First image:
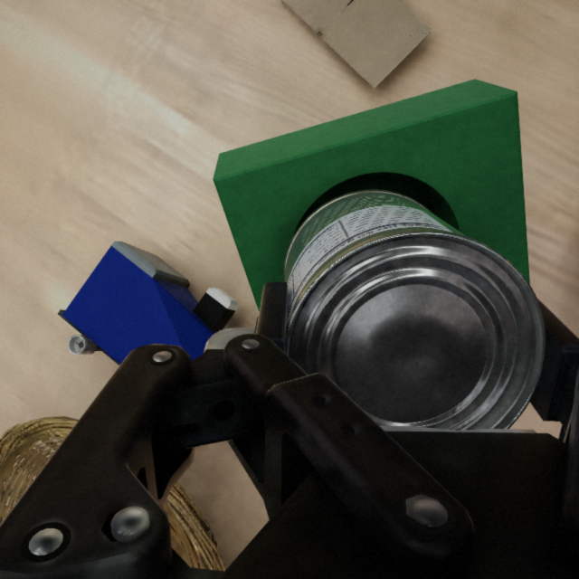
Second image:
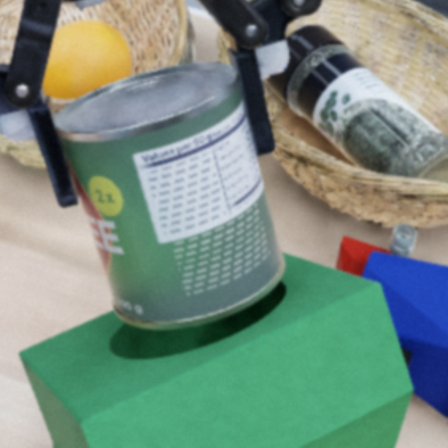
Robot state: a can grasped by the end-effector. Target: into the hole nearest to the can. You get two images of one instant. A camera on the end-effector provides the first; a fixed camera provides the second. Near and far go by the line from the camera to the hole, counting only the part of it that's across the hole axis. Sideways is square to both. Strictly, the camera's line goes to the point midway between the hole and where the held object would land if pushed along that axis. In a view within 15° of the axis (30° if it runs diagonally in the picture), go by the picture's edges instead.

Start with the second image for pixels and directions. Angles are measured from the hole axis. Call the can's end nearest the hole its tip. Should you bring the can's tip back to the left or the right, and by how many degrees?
The right, 2.8°
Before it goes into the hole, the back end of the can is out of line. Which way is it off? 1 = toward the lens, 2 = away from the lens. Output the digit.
1
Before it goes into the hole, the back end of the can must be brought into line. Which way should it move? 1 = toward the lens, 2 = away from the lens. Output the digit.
2
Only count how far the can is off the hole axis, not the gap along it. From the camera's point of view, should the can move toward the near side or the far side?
Toward the near side.
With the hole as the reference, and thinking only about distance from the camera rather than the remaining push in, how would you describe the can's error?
Further from the camera than the target
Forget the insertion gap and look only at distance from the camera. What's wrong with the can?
Too far from the camera.
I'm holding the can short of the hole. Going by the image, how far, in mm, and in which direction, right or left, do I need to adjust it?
5 mm, left
